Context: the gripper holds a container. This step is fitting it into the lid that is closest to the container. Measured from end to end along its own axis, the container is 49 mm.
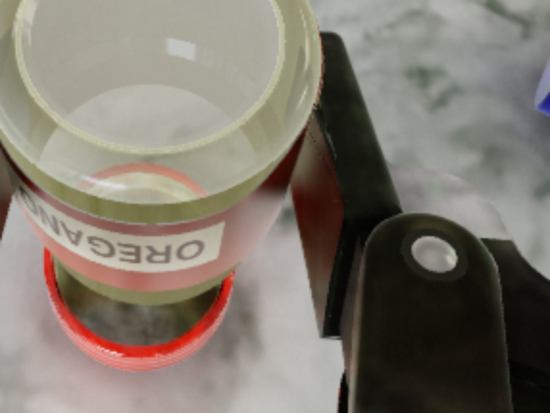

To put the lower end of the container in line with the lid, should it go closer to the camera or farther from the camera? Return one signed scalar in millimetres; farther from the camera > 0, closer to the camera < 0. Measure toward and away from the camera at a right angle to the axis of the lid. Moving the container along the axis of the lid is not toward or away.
4.7
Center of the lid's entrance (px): [138, 251]
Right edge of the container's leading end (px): [263, 184]
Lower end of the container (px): [148, 184]
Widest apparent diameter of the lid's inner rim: 182 px
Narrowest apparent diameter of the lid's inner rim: 175 px
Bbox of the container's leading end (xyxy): [35, 84, 263, 305]
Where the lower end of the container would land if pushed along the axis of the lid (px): [147, 272]
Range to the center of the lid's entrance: 18.8 cm

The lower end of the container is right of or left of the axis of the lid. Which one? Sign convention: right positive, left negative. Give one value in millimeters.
2.0

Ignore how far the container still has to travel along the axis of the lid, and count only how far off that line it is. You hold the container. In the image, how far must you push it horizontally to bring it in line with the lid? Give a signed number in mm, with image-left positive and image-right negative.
+2.0 mm
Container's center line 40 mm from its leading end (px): [148, 62]
